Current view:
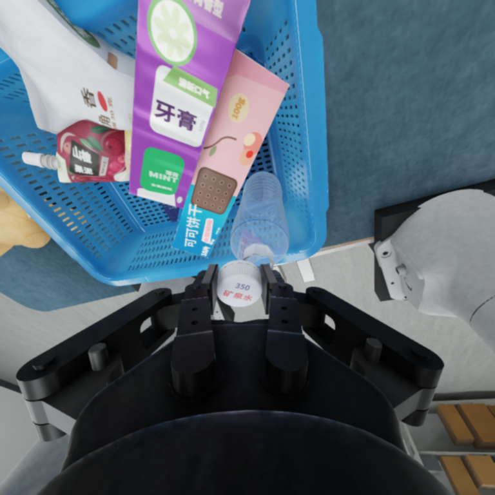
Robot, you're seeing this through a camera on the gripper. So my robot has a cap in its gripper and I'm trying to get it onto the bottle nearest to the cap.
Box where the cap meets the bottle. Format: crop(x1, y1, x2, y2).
crop(200, 230, 300, 330)
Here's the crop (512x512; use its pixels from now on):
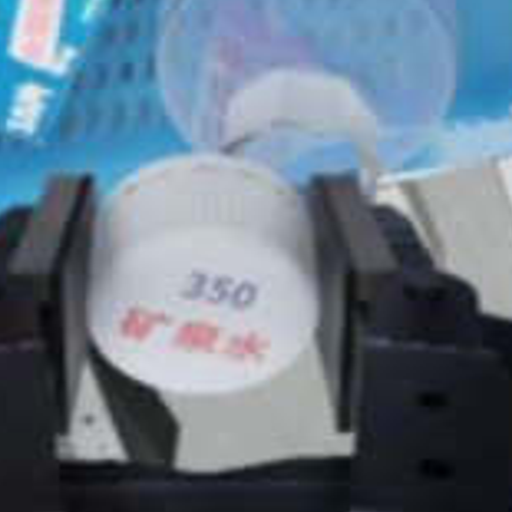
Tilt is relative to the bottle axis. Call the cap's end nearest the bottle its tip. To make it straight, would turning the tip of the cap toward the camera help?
Yes
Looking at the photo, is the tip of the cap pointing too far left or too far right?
It's pointing too far left.
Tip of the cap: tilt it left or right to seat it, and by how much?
Right by 7°
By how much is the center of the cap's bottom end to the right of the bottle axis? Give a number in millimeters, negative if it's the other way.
-13.7
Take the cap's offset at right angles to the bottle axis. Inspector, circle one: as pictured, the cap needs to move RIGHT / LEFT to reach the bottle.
Right
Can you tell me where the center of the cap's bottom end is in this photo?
(203, 237)
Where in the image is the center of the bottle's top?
(296, 184)
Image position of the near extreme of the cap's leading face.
(209, 152)
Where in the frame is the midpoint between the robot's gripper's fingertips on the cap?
(203, 248)
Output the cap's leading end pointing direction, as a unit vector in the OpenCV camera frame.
[-0.04, -0.57, 0.82]
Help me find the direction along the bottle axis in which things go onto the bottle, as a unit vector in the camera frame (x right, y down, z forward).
[0.08, -0.60, 0.80]
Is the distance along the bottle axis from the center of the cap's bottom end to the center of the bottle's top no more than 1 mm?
no
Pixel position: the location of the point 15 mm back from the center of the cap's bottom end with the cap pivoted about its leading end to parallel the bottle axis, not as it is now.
(190, 314)
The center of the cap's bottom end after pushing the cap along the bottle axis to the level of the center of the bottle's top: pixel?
(212, 179)
